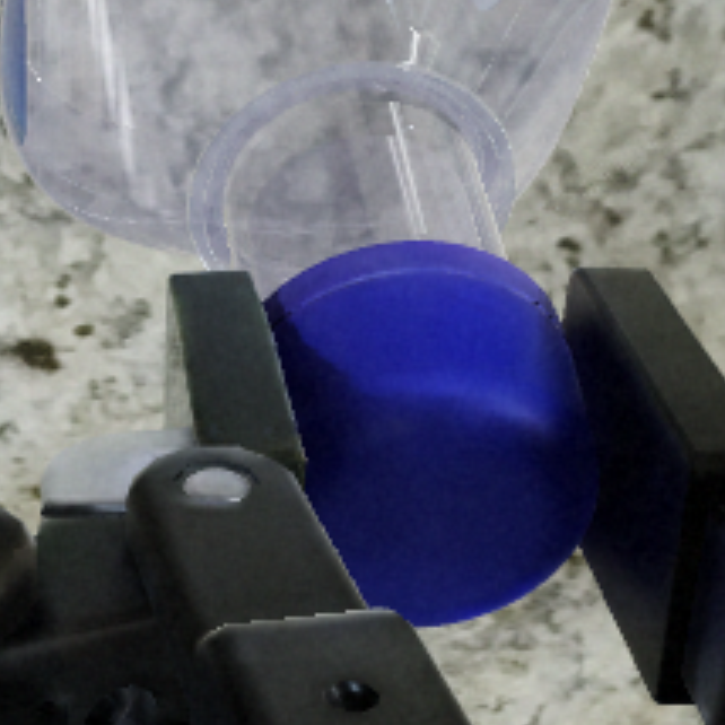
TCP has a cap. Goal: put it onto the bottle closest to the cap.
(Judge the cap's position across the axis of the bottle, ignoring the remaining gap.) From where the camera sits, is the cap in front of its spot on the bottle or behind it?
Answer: behind

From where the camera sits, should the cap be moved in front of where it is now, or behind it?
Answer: in front

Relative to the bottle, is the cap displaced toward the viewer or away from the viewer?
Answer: Away from the viewer
